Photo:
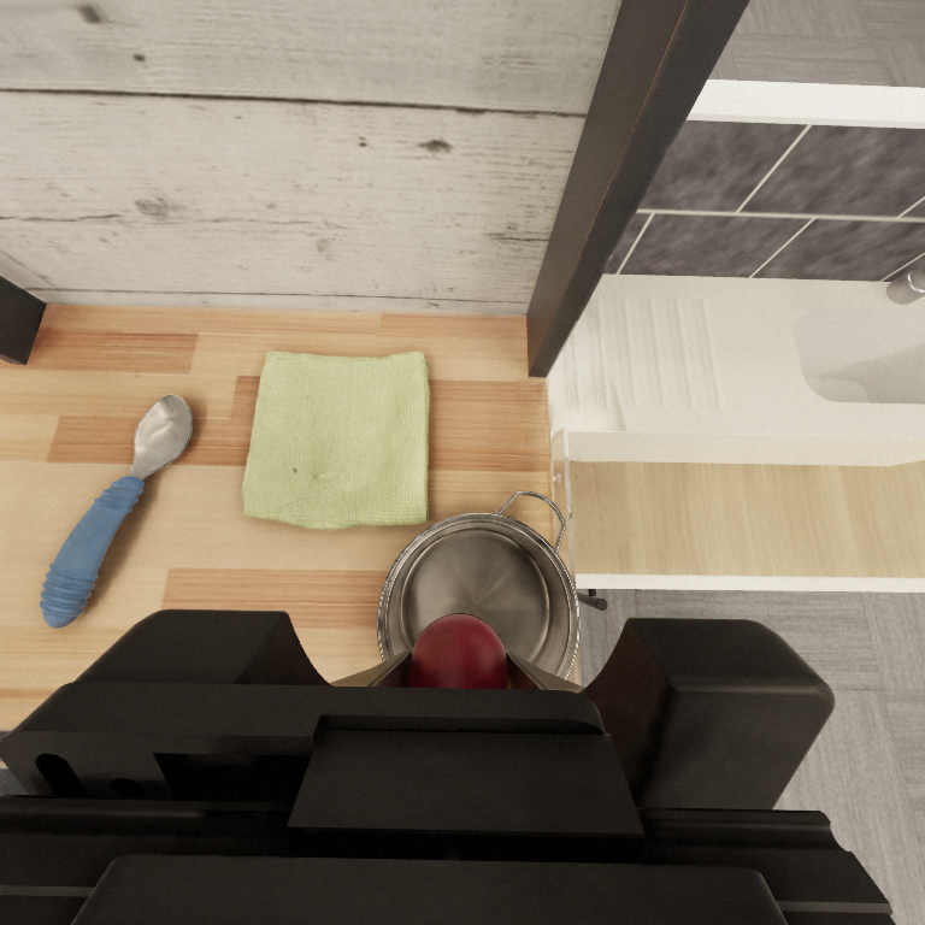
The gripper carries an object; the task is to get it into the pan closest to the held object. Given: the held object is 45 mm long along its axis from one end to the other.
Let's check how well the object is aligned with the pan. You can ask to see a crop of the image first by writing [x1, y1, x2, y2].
[230, 435, 720, 925]
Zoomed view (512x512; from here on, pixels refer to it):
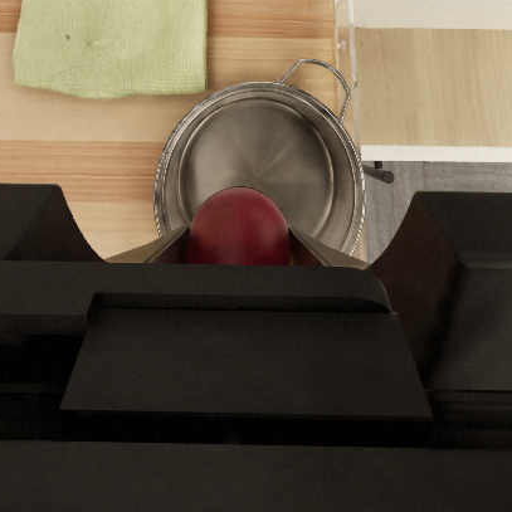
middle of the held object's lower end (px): (238, 236)
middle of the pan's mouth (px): (260, 189)
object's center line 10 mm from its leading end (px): (237, 250)
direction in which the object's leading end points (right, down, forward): [0.00, -0.01, 1.00]
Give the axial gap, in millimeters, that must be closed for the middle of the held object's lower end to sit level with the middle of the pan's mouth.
Can't tell exactly when looking along the axis: about 4 to 23 mm. A look from the side would help.
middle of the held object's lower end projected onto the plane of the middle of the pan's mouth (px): (237, 228)
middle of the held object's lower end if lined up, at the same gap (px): (262, 193)
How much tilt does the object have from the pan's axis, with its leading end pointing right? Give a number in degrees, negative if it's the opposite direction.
1.3
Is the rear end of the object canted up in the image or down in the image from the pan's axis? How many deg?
14.2° down
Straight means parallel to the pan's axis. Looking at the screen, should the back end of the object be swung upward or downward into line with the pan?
upward
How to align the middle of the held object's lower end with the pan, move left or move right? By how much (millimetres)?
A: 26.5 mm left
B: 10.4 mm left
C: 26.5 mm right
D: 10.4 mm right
D
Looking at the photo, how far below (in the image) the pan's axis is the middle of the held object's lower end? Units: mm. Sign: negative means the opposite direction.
16.6
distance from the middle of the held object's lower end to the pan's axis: 19.6 mm
